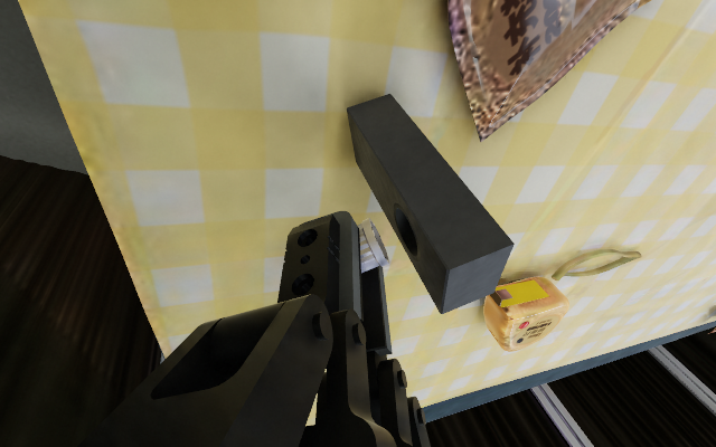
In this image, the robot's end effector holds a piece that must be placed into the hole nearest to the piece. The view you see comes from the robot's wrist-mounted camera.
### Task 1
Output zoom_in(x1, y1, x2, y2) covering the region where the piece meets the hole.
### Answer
zoom_in(330, 150, 450, 270)
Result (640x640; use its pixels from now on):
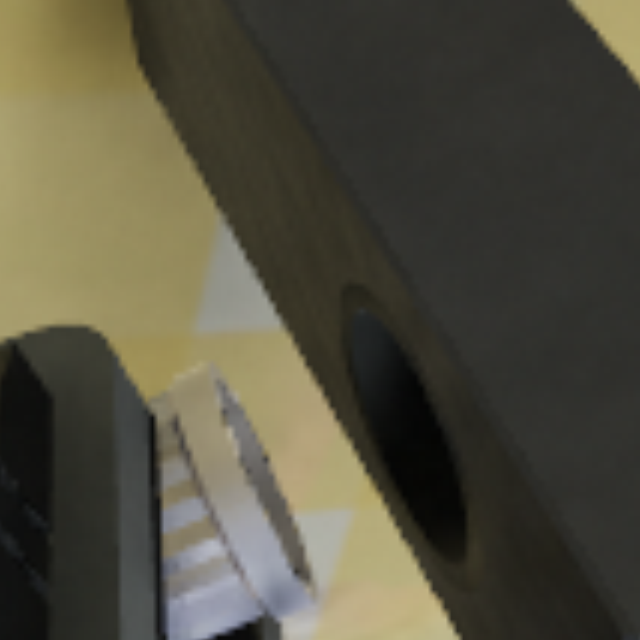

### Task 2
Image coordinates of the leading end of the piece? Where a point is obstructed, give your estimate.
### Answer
(264, 481)

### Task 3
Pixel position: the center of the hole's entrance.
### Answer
(407, 437)

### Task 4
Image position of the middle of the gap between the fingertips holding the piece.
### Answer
(49, 583)

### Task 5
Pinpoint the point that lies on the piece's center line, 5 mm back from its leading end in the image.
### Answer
(193, 512)

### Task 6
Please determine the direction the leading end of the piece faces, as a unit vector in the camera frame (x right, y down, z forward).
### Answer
[0.90, -0.41, -0.14]

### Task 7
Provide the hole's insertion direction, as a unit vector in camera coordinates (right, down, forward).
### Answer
[0.93, -0.35, 0.11]

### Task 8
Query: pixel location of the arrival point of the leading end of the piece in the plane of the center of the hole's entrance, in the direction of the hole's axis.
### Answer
(409, 426)

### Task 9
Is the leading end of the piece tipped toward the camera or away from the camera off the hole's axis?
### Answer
toward

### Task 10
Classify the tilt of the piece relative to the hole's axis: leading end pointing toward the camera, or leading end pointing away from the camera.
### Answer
toward
